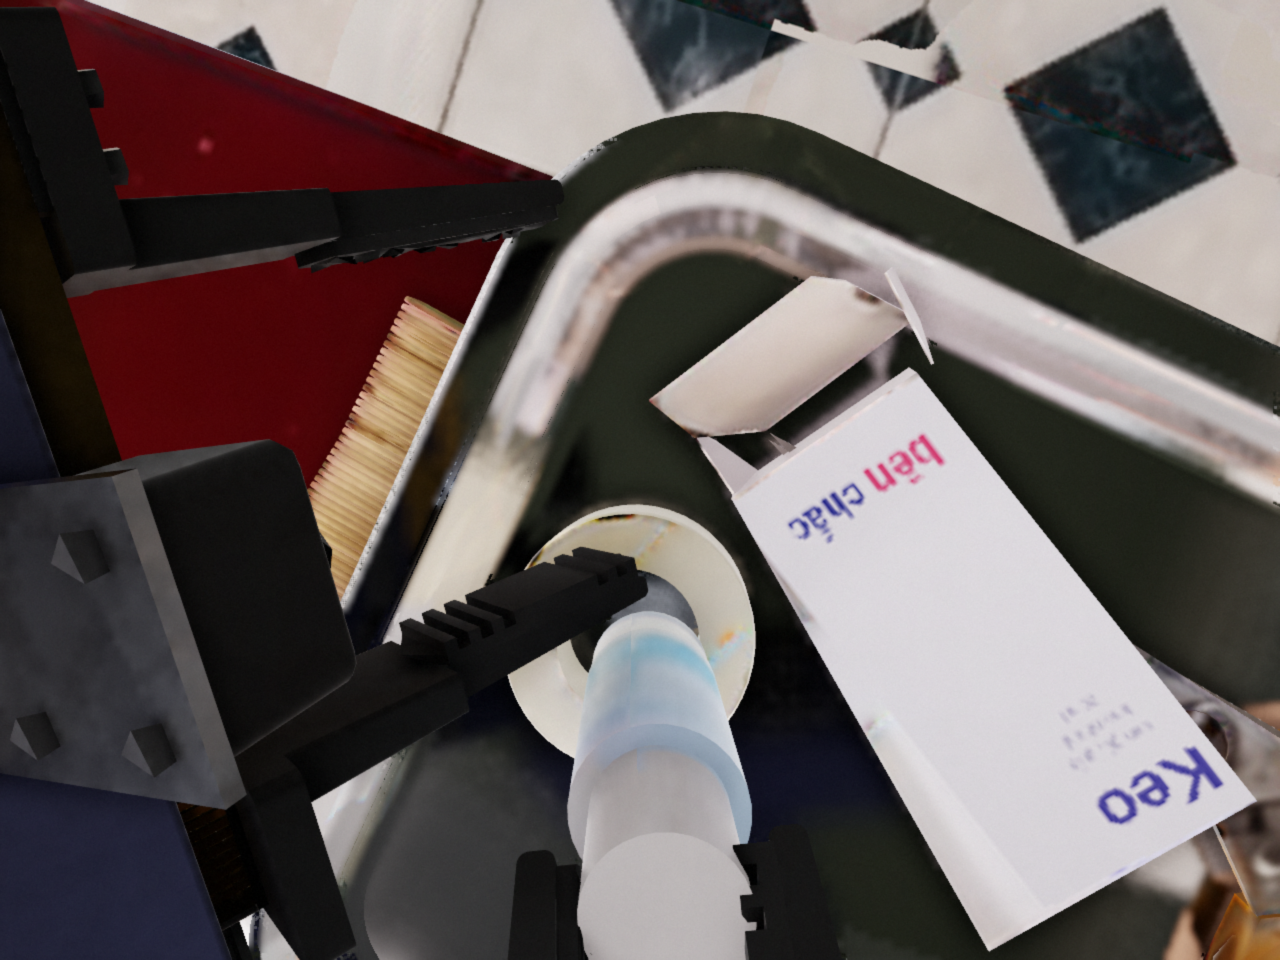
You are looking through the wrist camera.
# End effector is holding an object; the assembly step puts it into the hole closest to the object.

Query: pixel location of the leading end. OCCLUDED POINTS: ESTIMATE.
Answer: (649, 668)
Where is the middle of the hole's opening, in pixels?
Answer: (627, 642)
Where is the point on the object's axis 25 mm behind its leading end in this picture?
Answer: (652, 711)
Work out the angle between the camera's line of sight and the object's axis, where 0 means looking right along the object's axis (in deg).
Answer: 15
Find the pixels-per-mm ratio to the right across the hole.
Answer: 5.4
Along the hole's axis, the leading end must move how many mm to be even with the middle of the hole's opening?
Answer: Hard to tell when looking along the axis: roughly 0 to 18 mm. A side view would settle it.
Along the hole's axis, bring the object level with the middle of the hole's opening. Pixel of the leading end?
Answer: (650, 664)
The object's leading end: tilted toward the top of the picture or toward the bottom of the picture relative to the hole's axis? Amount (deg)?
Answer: 1° up
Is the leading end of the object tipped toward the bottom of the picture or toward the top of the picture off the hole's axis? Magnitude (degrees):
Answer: 1° up
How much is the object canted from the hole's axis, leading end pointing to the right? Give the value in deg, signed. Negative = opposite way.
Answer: -4
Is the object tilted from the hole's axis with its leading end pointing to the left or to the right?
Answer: left
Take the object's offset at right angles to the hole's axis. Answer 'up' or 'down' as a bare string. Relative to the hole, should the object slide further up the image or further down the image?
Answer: up
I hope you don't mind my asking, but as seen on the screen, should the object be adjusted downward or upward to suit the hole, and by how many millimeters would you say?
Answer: Upward, 4.0 mm
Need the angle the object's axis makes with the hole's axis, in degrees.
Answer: 4
